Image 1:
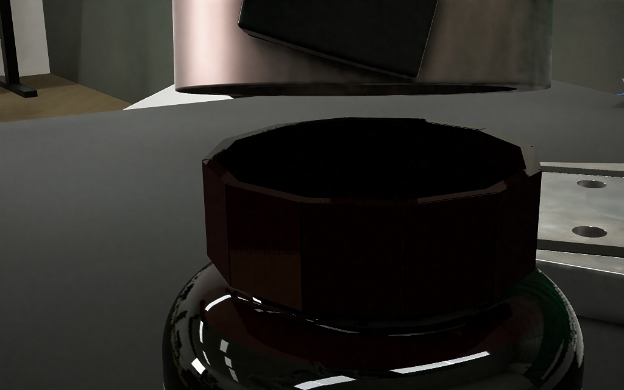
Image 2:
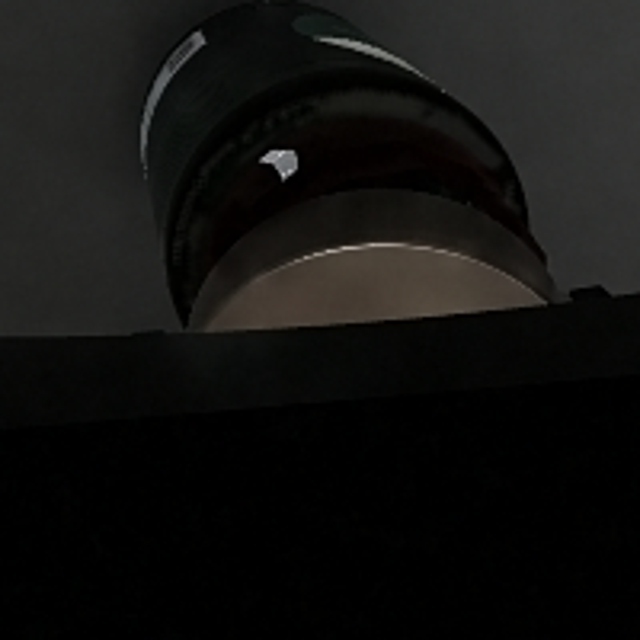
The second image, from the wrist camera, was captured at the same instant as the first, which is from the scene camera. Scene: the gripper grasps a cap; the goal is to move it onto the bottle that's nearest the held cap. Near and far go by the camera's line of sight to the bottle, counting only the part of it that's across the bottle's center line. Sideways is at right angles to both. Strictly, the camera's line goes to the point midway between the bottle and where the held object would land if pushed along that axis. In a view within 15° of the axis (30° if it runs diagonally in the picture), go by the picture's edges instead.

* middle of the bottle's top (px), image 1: (370, 152)
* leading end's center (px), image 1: (360, 91)
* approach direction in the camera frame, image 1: [0.02, 0.95, 0.31]
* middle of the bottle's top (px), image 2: (399, 323)
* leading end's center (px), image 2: (379, 365)
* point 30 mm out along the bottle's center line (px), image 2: (467, 420)
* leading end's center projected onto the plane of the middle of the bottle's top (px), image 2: (365, 341)
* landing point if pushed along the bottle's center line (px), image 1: (360, 143)

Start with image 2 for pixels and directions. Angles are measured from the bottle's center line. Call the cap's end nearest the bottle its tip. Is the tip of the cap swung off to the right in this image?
Yes.

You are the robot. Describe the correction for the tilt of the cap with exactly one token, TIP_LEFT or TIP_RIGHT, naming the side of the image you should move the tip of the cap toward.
TIP_LEFT
